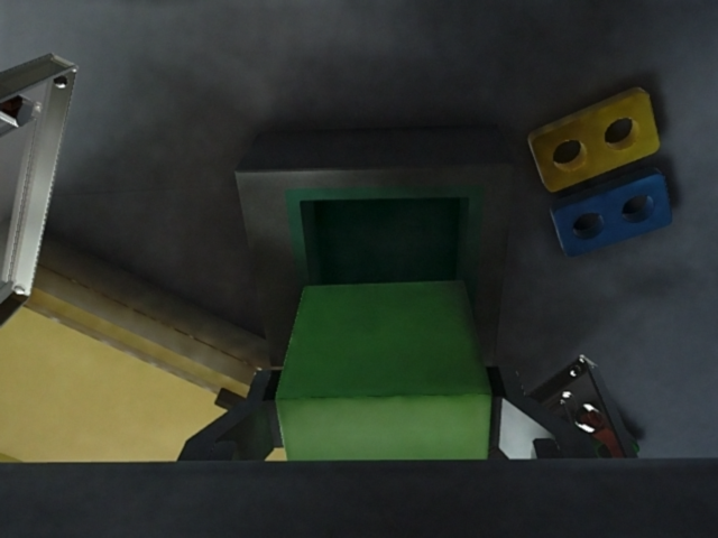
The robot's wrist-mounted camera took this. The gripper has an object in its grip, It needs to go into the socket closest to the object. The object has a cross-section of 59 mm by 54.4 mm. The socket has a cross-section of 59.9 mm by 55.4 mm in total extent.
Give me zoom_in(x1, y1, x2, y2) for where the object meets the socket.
zoom_in(240, 60, 630, 450)
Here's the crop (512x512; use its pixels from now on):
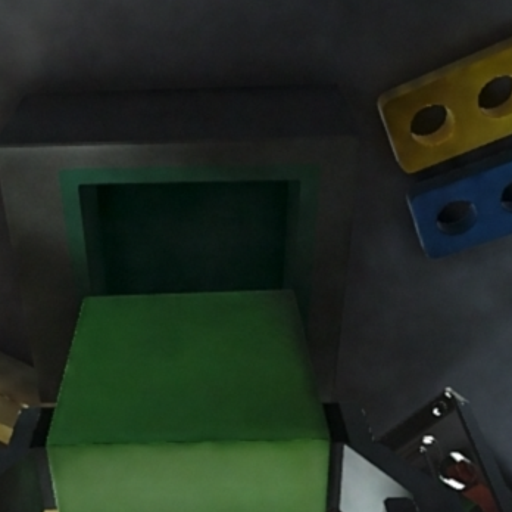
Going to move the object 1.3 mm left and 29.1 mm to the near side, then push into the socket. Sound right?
No. Swing the object's tail end 4° to the far side, pivoting on its leading end. Then make that move, and push it straight in.
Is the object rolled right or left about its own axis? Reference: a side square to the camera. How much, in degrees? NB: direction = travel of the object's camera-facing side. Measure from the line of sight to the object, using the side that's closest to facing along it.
Left, 2°
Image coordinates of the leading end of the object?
(191, 370)
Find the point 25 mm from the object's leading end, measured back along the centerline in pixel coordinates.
(191, 426)
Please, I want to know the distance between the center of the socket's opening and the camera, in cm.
20.6 cm
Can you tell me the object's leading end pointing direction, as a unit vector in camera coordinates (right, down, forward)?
[0.04, -0.48, 0.88]
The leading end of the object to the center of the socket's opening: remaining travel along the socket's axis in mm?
10.6 mm
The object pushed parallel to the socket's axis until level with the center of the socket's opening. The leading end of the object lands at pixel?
(192, 348)
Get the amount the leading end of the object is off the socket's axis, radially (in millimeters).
29.1 mm
